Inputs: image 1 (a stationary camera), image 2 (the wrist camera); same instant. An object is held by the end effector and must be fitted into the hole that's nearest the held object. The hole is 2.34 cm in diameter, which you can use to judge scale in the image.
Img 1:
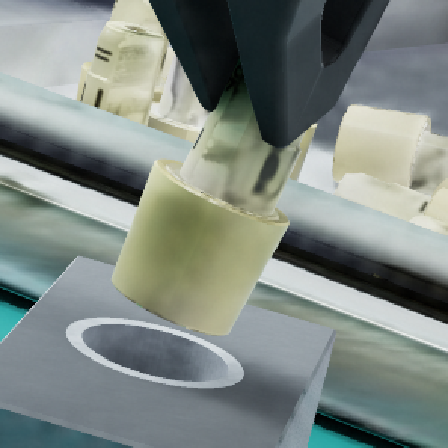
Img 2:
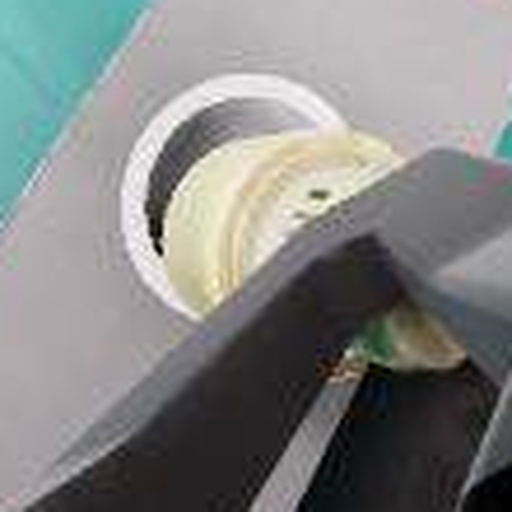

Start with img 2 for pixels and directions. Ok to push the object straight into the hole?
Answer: Not yet. Tilt the object's tail end 11 degrees left, pivoting on its leading end. Shift the object 1 mm right and 3 mm up in the image. Then push it straight in.
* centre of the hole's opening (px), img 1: [155, 352]
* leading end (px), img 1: [169, 306]
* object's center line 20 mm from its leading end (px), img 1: [224, 188]
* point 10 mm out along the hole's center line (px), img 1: [170, 290]
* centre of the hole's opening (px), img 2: [247, 198]
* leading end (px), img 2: [251, 232]
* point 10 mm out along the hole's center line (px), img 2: [263, 203]
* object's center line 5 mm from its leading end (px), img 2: [269, 237]
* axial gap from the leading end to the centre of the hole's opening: 8 mm
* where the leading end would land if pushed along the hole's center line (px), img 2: [238, 226]
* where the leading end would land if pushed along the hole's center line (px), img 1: [156, 359]
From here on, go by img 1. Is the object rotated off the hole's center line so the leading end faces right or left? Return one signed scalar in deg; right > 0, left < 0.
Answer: -11
